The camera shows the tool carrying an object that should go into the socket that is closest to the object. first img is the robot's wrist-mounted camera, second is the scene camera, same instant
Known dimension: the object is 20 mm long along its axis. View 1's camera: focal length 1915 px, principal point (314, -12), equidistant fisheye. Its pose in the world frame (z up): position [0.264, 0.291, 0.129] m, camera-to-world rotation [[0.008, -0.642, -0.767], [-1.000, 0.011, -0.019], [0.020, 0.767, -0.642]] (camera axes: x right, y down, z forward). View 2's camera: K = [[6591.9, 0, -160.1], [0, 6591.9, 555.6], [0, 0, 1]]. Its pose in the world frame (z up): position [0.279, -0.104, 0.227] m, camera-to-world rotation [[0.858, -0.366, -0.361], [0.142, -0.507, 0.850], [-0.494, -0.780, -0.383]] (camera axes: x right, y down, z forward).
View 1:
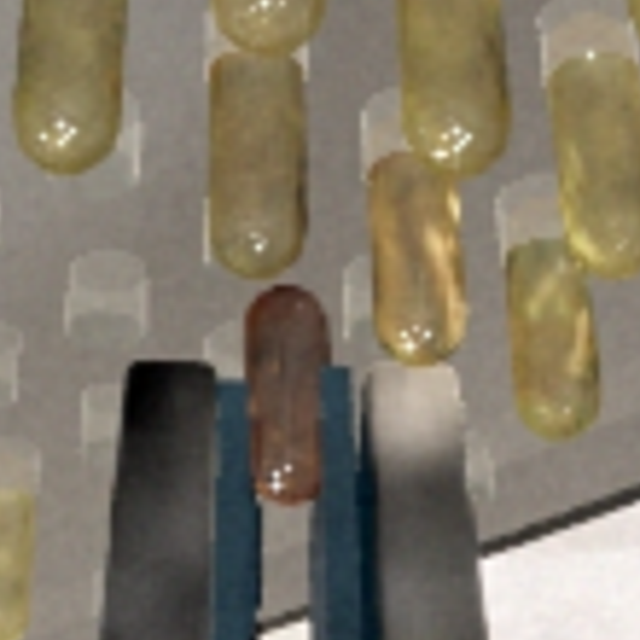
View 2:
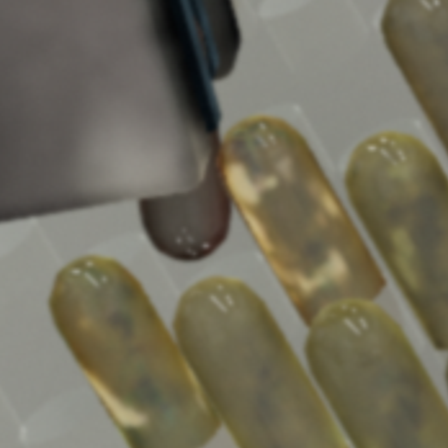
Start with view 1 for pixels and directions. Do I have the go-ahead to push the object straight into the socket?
Not yet. Swing the object's rear end 20 degrees further from the camera, pivoting on its leading end. Shift the object 2.6 mm to the left. Then slide it straight in.
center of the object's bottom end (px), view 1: (284, 299)
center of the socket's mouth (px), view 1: (248, 259)
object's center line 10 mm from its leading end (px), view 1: (288, 393)
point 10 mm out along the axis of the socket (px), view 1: (249, 380)
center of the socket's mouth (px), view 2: (221, 279)
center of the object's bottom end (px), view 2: (193, 255)
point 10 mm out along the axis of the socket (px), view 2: (151, 161)
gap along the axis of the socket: 3.5 mm
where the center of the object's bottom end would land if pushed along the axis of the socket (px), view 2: (218, 296)
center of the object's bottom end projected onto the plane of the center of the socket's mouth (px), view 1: (284, 258)
